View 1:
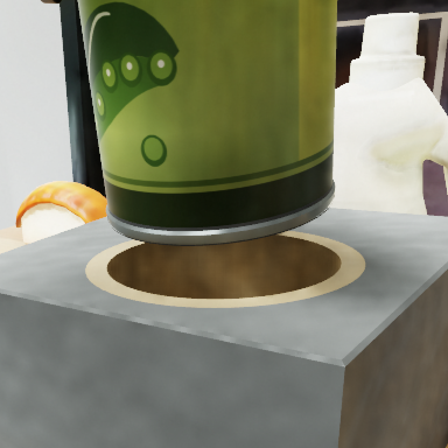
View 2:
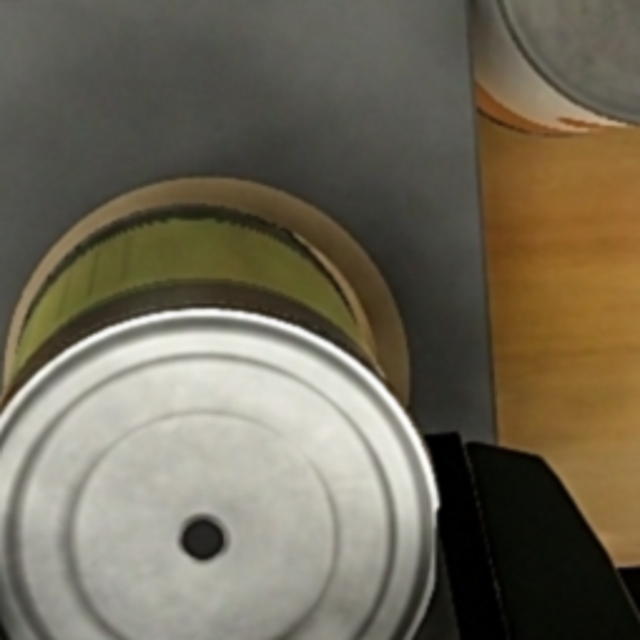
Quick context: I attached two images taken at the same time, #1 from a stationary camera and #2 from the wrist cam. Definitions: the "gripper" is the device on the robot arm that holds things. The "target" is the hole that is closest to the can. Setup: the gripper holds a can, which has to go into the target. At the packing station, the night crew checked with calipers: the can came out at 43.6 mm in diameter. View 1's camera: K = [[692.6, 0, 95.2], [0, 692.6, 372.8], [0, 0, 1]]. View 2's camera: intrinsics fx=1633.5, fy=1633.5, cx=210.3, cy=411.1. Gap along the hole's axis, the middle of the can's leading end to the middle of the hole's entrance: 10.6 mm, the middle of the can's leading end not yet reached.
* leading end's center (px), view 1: (217, 203)
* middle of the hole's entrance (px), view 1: (220, 260)
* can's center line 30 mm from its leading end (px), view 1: (207, 35)
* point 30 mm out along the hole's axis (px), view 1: (221, 98)
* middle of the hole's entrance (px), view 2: (207, 382)
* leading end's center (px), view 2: (189, 375)
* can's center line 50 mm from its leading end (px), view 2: (200, 504)
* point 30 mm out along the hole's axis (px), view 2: (211, 415)
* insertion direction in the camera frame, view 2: [-0.02, -0.14, 0.99]
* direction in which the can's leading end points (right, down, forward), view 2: [-0.03, -0.27, 0.96]
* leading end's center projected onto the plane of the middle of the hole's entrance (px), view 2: (189, 365)
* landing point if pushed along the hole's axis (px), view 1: (217, 256)
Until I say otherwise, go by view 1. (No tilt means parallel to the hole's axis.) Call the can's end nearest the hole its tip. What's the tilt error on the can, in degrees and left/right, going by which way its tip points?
4° right
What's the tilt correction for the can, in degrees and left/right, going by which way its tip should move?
4° left
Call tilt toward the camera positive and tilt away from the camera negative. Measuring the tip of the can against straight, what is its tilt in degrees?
-6°
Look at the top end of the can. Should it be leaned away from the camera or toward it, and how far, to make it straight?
Away from the camera, 6 degrees
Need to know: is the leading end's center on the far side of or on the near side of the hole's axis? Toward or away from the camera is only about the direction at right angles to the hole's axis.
far side
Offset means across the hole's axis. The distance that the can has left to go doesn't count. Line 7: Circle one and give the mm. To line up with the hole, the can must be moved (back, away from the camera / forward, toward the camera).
Forward, toward the camera, 3.2 mm
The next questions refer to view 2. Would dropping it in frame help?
Yes
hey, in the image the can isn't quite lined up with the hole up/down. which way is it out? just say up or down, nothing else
up
